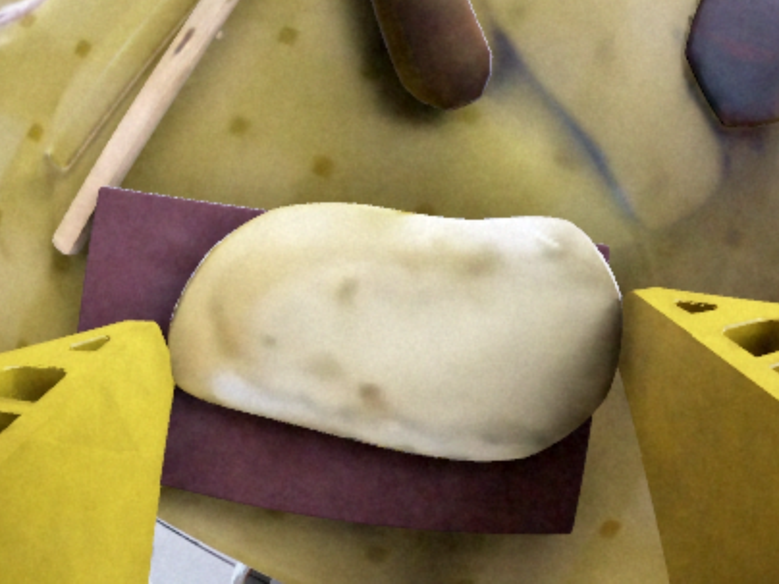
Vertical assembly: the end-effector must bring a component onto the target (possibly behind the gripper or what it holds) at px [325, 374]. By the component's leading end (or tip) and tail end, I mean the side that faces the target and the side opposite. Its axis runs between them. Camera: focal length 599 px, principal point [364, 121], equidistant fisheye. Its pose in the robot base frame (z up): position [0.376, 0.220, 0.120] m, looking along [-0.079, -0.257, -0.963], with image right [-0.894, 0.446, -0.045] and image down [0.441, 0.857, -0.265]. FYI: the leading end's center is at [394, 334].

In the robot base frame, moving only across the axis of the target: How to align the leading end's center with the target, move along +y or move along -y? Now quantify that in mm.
+y, 1.7 mm
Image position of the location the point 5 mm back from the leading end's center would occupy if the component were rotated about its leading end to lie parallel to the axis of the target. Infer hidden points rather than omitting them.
[395, 337]
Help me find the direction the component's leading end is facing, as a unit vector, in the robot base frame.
[-0.05, -0.13, -0.99]
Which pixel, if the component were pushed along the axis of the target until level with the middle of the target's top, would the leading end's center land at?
[394, 331]
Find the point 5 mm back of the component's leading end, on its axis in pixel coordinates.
[395, 341]
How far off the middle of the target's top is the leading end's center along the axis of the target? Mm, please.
Can't tell exactly from nearly end-on: probably 2 to 14 mm. A side view would settle it.
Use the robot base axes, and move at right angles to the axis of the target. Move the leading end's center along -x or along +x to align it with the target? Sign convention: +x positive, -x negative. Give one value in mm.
14.7
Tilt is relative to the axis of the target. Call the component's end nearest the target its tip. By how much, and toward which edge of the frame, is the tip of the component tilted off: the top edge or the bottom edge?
8° toward the top edge
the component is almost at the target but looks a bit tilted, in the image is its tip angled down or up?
its tip is angled up.
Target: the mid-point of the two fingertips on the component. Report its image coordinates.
[393, 341]
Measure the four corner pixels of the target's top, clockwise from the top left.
[97, 181], [613, 243], [574, 537], [62, 457]
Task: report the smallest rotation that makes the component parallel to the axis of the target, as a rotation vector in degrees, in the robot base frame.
[7, -3, 0]
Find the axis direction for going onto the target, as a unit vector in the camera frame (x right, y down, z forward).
[0.05, 0.27, 0.96]
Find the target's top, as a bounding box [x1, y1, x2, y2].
[62, 181, 613, 537]
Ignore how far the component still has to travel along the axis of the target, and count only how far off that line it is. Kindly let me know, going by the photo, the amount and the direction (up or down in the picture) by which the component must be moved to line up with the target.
Down, 8.0 mm
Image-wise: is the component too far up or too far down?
Too far up
